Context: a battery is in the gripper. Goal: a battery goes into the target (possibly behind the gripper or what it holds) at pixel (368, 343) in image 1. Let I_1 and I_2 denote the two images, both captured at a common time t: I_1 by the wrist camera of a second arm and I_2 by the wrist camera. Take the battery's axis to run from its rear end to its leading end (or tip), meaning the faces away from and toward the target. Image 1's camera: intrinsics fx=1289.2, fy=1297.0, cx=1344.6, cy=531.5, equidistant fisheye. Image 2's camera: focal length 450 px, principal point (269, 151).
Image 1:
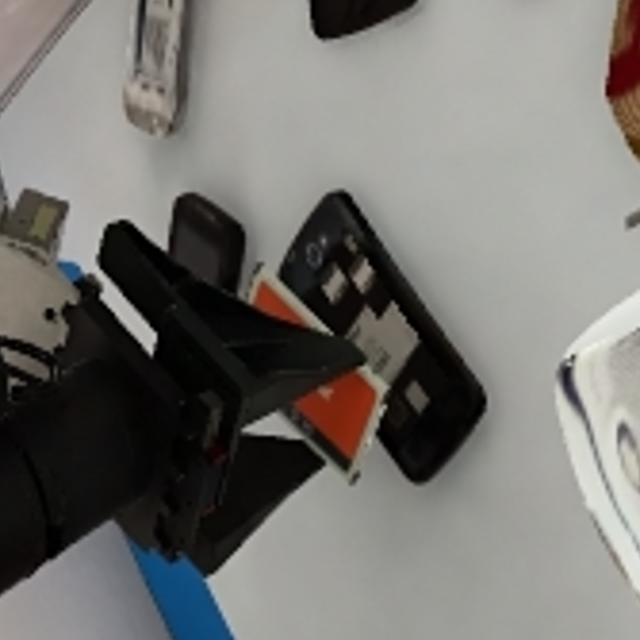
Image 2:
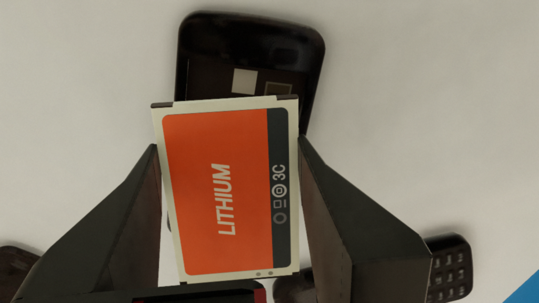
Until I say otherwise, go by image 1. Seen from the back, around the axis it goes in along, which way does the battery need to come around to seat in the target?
Clockwise
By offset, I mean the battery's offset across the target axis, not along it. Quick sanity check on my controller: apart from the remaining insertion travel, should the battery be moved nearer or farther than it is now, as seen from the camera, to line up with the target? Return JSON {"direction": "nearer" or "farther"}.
{"direction": "farther"}
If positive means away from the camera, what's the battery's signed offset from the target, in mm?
-4.3 mm
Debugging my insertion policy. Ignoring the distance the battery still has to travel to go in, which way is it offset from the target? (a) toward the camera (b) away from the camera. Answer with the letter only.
a
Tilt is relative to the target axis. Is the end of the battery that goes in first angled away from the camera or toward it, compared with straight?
away
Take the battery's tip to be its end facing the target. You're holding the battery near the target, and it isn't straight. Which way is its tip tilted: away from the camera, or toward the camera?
away
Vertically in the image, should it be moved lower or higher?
Higher
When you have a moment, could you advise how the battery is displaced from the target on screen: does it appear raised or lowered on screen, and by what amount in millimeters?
Lowered, 1.1 mm
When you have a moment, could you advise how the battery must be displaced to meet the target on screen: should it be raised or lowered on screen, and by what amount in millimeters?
Raised, 1.1 mm
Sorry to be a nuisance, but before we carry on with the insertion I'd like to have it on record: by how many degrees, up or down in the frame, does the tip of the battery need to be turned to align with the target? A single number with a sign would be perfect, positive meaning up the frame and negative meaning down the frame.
-4°
